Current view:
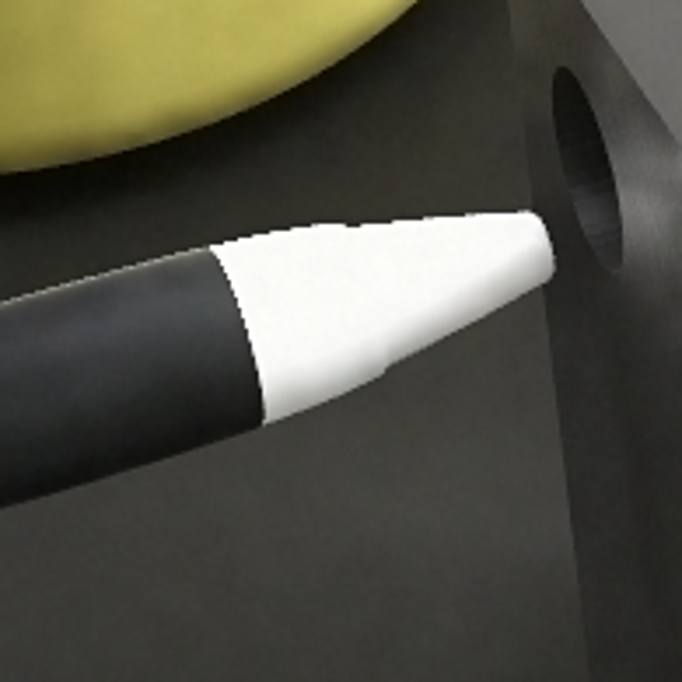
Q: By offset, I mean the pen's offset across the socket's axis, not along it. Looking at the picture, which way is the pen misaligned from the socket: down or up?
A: Down
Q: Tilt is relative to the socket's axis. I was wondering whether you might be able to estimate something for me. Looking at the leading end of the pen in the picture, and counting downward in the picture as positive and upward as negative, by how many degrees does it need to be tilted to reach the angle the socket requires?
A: +2°
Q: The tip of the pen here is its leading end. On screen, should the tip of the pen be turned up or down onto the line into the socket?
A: down
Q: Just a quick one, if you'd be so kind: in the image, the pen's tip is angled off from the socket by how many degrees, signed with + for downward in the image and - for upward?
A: -2°
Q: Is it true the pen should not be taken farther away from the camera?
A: Yes
